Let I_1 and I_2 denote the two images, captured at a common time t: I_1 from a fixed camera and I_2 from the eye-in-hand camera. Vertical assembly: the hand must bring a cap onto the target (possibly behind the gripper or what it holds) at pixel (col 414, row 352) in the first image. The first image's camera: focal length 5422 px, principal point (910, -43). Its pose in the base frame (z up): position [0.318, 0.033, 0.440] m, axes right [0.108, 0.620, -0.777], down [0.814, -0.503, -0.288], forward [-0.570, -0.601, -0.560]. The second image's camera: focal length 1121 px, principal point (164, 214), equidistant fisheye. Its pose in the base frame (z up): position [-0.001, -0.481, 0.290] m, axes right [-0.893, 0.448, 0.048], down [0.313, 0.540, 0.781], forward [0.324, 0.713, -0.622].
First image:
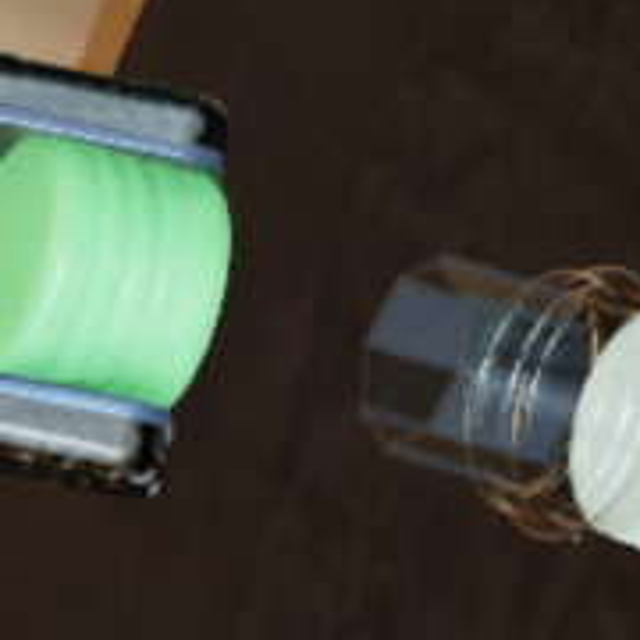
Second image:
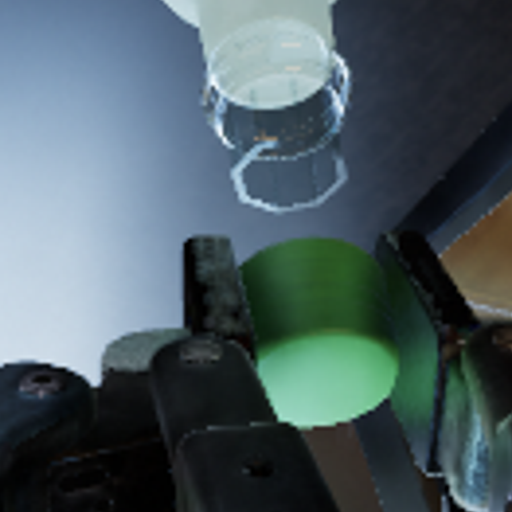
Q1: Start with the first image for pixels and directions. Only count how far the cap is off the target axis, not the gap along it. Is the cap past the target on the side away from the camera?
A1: Yes
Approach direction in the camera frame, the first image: [0.78, 0.29, 0.56]
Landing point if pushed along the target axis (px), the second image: (285, 163)
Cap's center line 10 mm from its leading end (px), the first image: (77, 273)
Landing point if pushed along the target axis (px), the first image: (395, 364)
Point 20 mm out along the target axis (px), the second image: (304, 270)
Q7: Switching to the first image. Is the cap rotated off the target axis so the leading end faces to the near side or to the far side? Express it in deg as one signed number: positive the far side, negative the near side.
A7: -6
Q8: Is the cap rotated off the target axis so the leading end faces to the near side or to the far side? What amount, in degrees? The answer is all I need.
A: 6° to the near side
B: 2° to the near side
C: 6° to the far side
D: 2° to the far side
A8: A
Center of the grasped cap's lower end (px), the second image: (304, 290)
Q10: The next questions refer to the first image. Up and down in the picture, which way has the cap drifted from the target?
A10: Down
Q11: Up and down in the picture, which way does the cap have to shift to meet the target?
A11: Up
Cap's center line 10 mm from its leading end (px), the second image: (312, 341)
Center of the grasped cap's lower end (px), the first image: (171, 298)
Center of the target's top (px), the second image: (290, 175)
